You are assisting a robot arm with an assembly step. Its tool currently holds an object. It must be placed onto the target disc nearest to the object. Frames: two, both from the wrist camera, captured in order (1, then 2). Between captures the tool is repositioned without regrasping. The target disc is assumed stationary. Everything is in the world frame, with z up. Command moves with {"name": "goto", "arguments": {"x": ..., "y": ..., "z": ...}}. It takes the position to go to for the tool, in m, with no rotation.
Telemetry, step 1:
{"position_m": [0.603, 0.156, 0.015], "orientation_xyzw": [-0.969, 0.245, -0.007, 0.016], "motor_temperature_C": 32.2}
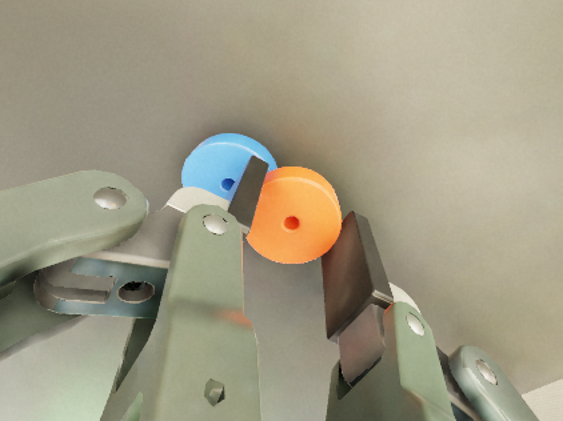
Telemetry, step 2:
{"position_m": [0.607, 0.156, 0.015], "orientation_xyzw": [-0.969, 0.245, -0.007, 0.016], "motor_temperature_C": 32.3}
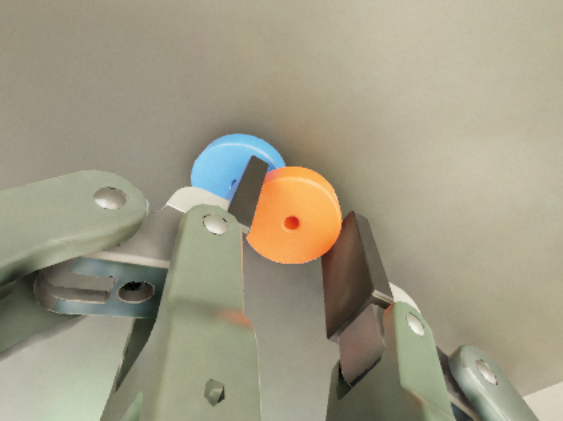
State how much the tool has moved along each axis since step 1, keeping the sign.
[0.004, 0.000, 0.000]

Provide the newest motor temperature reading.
32.3 C

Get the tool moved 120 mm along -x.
{"name": "goto", "arguments": {"x": 0.487, "y": 0.156, "z": 0.015}}
